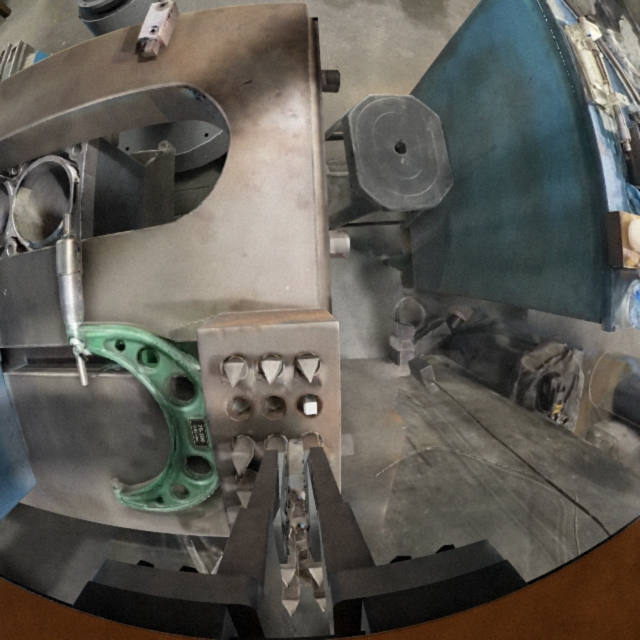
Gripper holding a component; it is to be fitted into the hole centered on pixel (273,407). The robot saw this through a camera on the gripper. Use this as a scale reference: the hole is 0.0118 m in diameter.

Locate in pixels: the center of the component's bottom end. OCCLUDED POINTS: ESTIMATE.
(295, 445)

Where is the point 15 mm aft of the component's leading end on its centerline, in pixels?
(295, 463)

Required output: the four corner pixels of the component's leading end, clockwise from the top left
(286, 439), (302, 438), (303, 451), (288, 452)

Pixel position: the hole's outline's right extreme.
(286, 408)

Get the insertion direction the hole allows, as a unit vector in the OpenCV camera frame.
[-0.09, -0.15, 0.98]

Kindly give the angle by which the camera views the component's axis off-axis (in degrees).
26.1

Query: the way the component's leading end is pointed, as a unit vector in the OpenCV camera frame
[-0.08, -0.08, 0.99]

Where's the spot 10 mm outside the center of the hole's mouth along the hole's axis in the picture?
(272, 416)

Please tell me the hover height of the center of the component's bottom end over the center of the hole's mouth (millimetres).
29

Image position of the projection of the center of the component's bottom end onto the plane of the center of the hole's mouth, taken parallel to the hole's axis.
(293, 415)

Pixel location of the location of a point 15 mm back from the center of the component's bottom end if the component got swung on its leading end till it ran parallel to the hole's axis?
(296, 466)

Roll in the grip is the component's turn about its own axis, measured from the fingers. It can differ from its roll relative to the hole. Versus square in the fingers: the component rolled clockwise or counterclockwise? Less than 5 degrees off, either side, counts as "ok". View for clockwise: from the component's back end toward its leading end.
ok

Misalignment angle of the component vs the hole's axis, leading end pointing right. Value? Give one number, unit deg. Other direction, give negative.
0.9

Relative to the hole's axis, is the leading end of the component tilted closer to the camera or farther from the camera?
farther

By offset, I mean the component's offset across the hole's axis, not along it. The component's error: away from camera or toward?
Away from the camera.

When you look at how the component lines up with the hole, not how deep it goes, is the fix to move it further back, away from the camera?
No

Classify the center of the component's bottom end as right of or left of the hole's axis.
right

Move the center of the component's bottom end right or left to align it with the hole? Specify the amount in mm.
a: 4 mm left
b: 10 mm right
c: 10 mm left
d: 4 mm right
c

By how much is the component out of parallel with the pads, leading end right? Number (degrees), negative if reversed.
0.0
